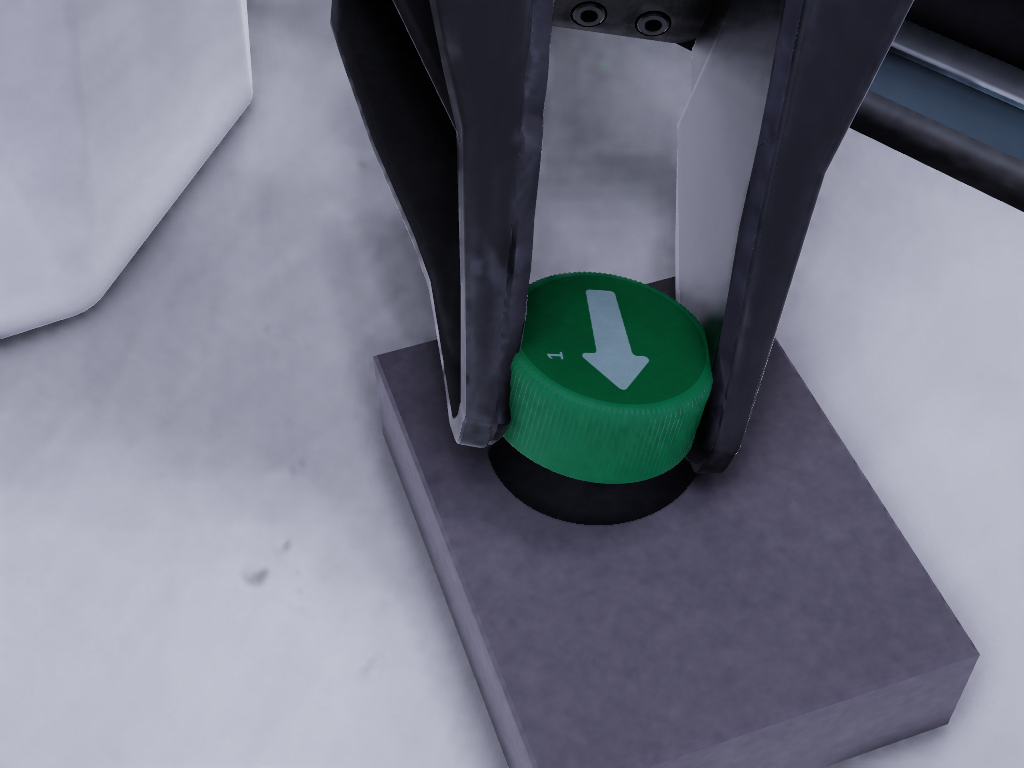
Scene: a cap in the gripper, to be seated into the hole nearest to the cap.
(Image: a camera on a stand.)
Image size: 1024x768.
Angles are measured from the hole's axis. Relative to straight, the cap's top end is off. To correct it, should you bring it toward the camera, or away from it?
toward
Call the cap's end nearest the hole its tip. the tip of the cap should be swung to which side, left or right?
right
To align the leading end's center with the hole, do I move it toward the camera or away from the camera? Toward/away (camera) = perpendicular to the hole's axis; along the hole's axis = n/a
away
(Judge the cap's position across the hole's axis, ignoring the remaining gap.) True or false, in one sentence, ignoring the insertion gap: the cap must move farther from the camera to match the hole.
True, it must move farther from the camera.
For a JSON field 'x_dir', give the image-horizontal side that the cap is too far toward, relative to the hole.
left
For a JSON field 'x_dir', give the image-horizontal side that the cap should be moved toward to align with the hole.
right
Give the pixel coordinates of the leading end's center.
(590, 405)
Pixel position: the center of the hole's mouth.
(594, 435)
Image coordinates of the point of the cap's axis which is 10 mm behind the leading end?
(606, 351)
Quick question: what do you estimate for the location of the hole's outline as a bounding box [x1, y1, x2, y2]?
[486, 354, 704, 524]
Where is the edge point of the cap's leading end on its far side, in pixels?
(592, 336)
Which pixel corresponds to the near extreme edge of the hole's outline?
(590, 525)
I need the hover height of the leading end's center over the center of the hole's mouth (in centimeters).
1.01 cm
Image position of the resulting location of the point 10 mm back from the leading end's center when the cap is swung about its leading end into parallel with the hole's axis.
(593, 357)
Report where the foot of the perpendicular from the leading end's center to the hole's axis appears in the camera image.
(597, 390)
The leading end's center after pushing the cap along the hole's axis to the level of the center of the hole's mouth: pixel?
(588, 450)
